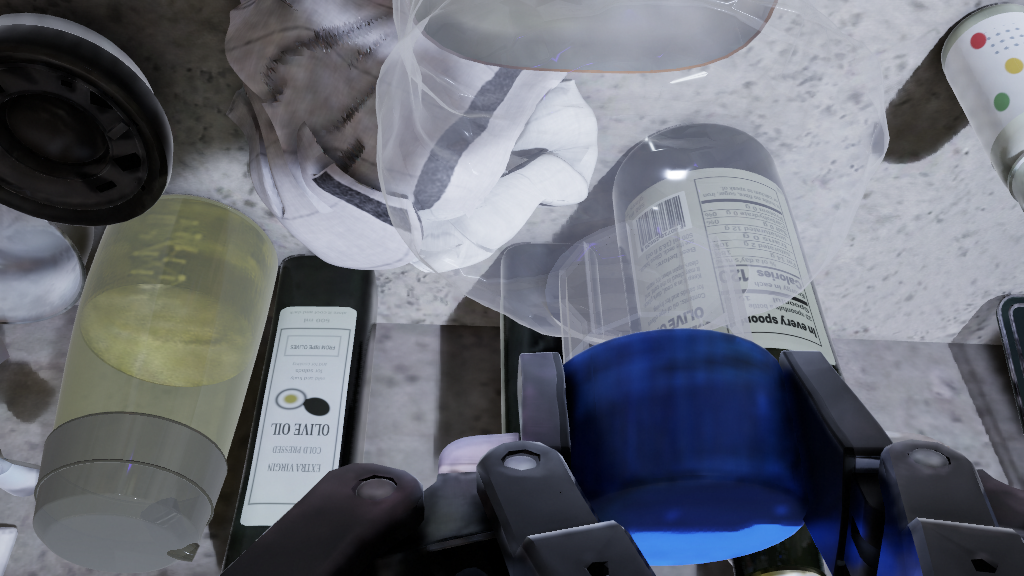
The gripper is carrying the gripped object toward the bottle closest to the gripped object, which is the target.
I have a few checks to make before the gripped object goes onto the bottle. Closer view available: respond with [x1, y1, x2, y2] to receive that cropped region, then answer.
[520, 150, 920, 550]
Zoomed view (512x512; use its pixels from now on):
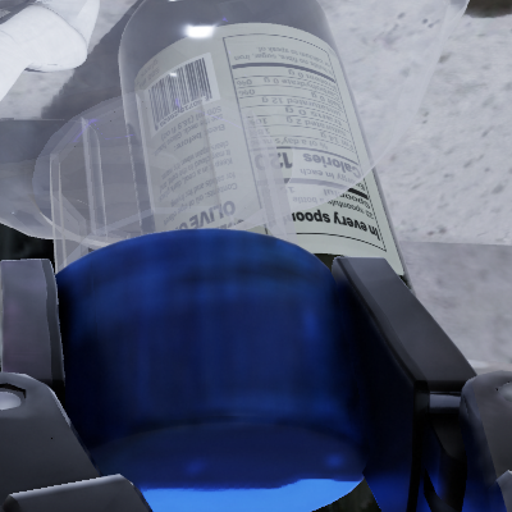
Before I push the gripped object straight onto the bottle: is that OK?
Not yet. Tilt the gripped object's rear end 7° toward the viewer, pivoting on its leading end. Move the gripped object 0.005 m away from the viewer. Then guide it straight on.
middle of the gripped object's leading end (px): x=183, y=302
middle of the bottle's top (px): x=177, y=282
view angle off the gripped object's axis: 62°
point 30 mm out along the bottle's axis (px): x=204, y=467
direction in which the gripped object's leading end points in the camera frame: [-0.01, -0.83, 0.56]
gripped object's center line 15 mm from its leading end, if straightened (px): x=197, y=395
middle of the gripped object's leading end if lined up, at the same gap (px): x=183, y=323
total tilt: 7°
